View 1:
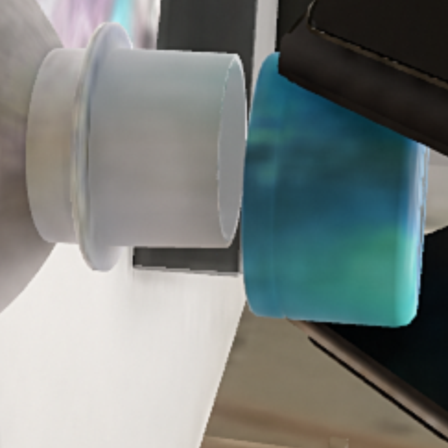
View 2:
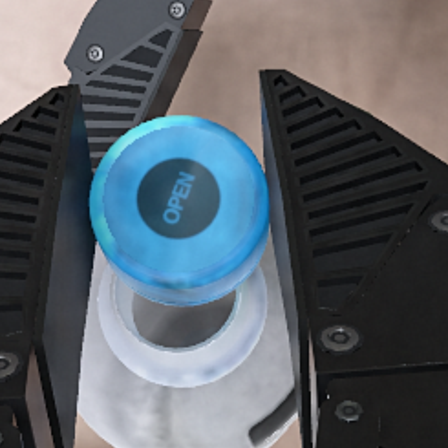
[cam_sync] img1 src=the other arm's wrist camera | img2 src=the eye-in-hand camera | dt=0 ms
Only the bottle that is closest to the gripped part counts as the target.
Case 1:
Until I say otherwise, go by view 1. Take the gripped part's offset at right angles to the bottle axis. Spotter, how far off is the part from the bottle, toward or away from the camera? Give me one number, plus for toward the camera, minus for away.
+10.9 mm
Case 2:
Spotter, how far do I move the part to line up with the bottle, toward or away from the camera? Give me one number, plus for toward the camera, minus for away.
-10.9 mm
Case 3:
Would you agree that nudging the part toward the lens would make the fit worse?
Yes
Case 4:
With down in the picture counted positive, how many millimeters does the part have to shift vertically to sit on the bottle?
-4.0 mm
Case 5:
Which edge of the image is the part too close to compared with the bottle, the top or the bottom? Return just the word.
bottom
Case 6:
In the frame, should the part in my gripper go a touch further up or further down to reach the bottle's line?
up
